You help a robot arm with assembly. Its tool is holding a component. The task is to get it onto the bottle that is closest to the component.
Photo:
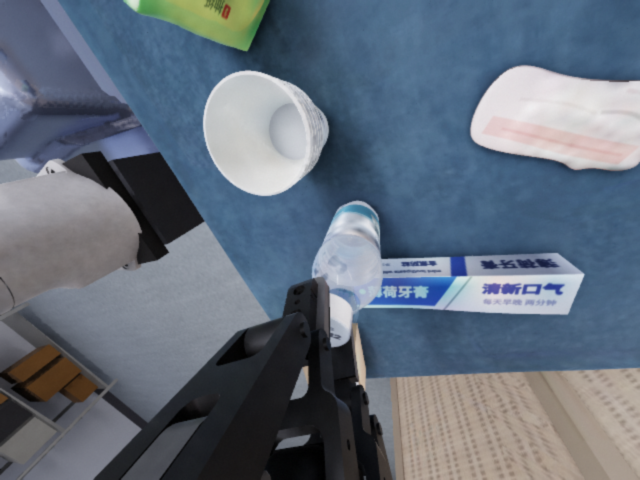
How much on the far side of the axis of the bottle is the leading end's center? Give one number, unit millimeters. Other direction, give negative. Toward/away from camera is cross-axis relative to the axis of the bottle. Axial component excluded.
-12
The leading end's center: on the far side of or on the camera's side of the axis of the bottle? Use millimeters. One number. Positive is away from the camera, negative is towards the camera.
-12
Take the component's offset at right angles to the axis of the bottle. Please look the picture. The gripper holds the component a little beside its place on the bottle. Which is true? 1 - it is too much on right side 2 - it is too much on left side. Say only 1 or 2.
2
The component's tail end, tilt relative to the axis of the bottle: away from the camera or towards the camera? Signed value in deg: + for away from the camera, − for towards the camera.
7
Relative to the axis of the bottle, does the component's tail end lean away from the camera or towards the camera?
Away
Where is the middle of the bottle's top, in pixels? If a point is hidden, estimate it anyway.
[338, 316]
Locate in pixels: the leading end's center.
[327, 308]
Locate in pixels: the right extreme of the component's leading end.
[352, 314]
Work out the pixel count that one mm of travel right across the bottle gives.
1.6
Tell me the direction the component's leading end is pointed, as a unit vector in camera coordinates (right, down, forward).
[0.21, -0.57, 0.79]
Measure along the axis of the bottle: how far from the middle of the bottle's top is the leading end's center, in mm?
7 mm
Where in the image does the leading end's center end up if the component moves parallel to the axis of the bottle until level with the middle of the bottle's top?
[329, 300]
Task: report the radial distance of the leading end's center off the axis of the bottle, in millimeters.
14
